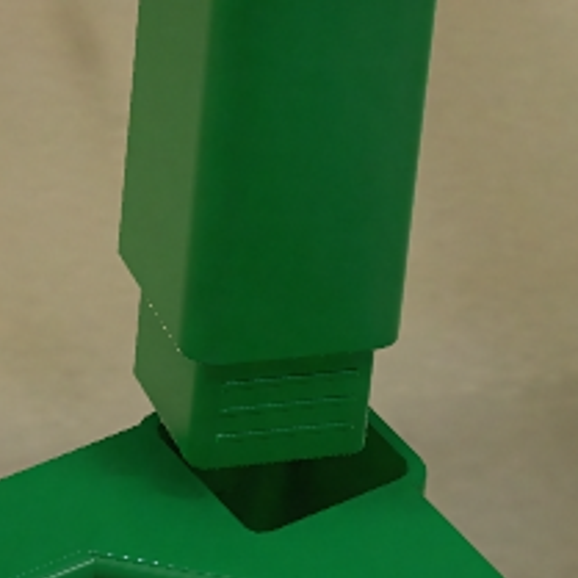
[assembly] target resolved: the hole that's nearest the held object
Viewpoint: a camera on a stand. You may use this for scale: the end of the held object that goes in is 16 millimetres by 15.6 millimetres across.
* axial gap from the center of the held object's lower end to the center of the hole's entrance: 2.5 mm
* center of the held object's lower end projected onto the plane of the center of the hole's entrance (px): [249, 436]
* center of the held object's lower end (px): [250, 414]
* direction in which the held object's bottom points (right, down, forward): [-0.12, 0.85, 0.52]
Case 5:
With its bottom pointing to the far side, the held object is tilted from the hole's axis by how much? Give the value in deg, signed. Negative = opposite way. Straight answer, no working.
-10
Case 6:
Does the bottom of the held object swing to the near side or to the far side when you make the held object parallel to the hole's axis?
far side
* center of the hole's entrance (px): [282, 447]
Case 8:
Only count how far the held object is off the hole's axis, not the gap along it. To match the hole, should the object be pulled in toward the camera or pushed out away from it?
Pulled in
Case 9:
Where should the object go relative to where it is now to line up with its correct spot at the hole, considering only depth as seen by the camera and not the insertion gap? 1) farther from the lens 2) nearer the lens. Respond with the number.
2
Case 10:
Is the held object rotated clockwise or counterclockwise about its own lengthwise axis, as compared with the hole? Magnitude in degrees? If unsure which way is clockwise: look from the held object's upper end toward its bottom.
clockwise, 15 deg
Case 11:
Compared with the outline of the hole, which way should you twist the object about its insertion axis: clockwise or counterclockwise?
Twist it counterclockwise.
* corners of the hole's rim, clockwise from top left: [149, 424], [308, 361], [416, 470], [255, 536]
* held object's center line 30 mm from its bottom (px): [282, 99]
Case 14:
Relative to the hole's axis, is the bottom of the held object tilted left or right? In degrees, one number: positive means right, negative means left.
-2
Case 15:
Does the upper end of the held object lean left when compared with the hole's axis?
no
